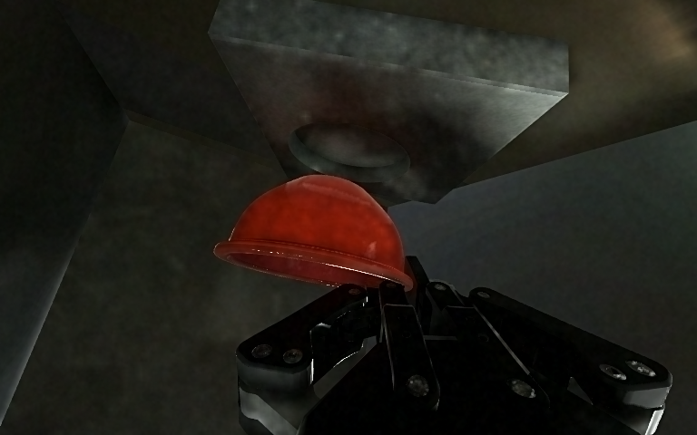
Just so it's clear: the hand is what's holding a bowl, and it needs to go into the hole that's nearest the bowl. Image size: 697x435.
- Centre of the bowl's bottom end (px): (331, 192)
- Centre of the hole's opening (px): (348, 158)
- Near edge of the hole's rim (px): (356, 125)
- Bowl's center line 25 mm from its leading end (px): (324, 229)
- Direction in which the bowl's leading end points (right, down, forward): [0.16, -0.93, 0.33]
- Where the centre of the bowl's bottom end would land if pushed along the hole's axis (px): (339, 157)
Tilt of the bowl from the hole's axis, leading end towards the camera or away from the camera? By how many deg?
6° away
